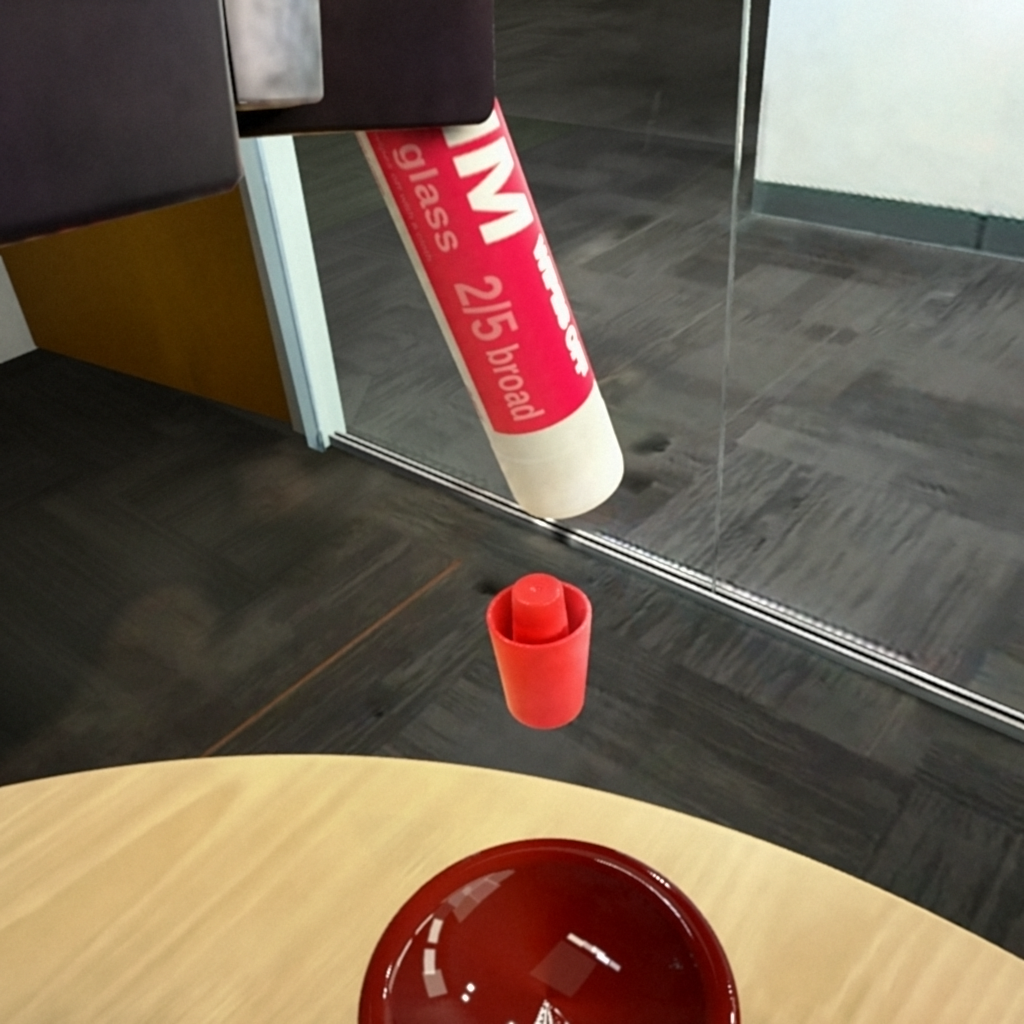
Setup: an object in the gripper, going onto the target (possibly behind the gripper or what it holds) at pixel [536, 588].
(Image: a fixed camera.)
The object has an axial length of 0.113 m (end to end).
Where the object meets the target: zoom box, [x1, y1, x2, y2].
[370, 230, 890, 750]
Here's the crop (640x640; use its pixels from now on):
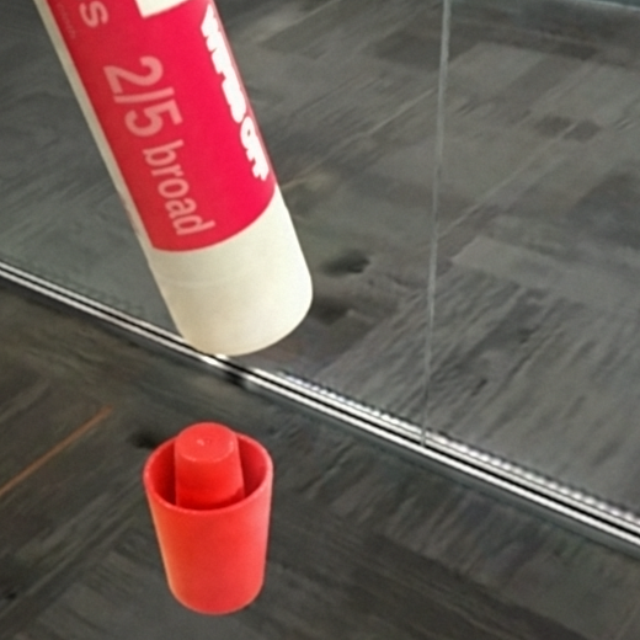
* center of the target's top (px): (205, 440)
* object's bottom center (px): (245, 308)
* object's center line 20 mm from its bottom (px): (197, 186)
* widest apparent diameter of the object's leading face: 140 px
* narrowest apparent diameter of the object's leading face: 87 px
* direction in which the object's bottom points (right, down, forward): [0.32, 0.70, 0.63]
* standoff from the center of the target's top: 26 mm
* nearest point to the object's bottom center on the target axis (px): (194, 291)
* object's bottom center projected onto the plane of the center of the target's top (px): (251, 460)
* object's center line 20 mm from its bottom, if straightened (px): (239, 168)
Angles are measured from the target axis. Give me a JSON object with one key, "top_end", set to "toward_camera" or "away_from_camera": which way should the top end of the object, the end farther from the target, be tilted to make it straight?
{"top_end": "away_from_camera"}
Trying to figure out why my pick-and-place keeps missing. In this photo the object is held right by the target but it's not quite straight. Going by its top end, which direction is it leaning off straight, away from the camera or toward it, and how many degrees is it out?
Toward the camera, 7°
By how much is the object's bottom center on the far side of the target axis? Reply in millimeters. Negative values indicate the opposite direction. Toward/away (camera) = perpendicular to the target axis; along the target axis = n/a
-5
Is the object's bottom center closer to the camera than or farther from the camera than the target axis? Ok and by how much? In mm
5 mm closer
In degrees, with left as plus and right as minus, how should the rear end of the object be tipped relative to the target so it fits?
-15°
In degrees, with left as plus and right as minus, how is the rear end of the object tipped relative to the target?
+15°
